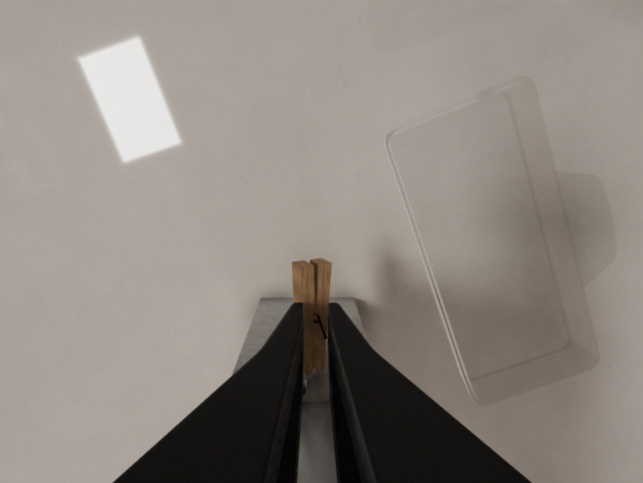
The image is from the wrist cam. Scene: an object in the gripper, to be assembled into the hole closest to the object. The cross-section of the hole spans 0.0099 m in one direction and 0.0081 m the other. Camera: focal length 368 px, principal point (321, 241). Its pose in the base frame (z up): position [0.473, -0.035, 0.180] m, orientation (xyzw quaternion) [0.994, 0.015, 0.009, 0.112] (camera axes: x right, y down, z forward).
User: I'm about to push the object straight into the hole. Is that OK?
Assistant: Not yet. Roll the object 28° clockwise, as seen from its rear end. Move the object 6.4 mm left and 5.9 mm towards the camera. Then guide it straight in.

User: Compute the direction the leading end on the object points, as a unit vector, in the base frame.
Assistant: [0.01, -1.00, 0.01]

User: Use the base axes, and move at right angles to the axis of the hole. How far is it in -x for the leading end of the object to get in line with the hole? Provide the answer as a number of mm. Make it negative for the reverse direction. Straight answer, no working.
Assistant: 6.1

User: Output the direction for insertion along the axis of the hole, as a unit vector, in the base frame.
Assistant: [0.03, -1.00, 0.00]

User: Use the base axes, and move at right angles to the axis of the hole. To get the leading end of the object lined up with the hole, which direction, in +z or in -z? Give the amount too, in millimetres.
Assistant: +z, 6.2 mm

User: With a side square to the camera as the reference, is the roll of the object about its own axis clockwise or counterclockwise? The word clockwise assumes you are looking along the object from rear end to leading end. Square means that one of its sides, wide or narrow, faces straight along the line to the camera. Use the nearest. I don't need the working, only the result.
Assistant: counterclockwise

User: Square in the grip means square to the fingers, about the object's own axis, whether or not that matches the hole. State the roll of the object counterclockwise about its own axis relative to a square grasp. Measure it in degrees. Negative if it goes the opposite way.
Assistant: 28

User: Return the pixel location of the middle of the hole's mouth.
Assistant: (290, 387)

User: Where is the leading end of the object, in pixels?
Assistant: (310, 369)

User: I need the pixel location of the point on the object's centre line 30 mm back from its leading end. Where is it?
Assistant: (311, 282)

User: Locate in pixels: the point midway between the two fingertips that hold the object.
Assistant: (315, 318)

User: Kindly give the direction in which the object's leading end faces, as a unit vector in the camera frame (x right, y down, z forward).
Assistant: [-0.02, 0.98, 0.21]

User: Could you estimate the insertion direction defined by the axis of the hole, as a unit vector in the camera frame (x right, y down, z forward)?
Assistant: [0.00, 0.98, 0.22]

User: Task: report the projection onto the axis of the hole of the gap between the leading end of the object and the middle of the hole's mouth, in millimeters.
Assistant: 2.5 mm

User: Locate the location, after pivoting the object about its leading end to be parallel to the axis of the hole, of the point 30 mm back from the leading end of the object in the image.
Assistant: (309, 282)

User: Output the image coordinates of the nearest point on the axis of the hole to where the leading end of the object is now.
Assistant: (290, 380)

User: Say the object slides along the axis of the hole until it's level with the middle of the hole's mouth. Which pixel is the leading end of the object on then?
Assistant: (310, 375)

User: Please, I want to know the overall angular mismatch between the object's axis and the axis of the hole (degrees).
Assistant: 1°
